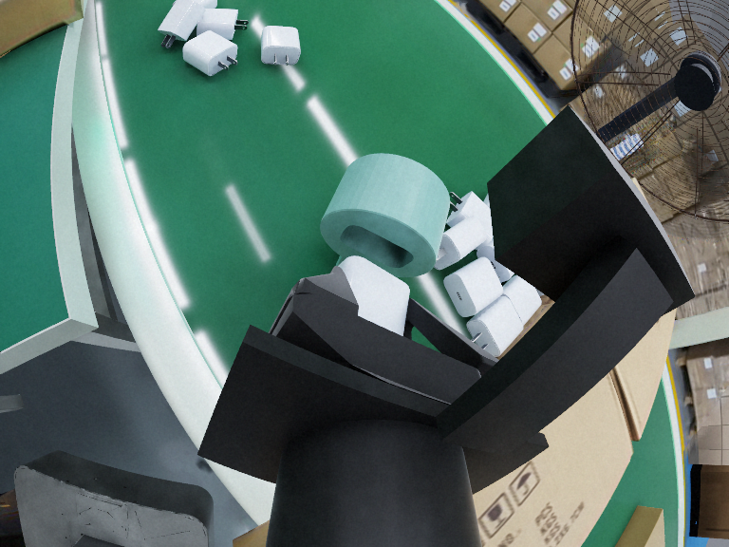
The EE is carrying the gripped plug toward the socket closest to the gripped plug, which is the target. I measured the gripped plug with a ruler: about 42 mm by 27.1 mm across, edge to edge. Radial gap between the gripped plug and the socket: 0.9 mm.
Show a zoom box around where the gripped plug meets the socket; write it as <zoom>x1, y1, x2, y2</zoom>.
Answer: <zoom>280, 190, 420, 330</zoom>
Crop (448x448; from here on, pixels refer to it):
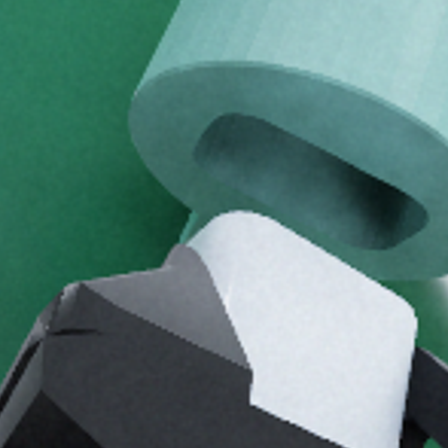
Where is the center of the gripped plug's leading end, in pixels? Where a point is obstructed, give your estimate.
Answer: x=295, y=292
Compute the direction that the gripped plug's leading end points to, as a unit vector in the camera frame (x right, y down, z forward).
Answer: [0.20, -0.75, 0.63]
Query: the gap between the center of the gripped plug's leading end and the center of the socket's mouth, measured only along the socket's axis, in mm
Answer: 22
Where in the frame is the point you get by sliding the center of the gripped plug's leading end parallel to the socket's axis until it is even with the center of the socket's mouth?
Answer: x=331, y=189
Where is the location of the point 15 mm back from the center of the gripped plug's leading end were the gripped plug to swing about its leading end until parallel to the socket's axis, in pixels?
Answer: x=267, y=370
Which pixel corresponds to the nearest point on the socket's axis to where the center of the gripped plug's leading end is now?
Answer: x=270, y=288
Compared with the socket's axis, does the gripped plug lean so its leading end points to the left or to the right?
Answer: left
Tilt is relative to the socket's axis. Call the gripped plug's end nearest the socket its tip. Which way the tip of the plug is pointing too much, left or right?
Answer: It points too much to the left.
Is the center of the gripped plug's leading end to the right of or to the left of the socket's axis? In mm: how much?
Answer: 4 mm right
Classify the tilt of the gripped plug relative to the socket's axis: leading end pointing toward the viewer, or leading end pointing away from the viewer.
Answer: away
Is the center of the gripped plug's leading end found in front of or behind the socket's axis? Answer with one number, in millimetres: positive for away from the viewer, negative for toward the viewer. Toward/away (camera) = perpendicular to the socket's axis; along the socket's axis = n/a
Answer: -2
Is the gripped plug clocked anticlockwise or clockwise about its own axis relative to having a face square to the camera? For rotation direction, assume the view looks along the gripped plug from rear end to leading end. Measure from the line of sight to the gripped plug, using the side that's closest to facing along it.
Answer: clockwise
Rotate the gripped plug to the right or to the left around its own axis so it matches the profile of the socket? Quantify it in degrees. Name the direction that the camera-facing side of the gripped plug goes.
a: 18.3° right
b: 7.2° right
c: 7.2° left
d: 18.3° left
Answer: c
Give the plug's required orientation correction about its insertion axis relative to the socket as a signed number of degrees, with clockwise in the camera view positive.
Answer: -7.2°
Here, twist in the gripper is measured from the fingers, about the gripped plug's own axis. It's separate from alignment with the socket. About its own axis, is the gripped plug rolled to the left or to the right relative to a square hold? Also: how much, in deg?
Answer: 5.2° right
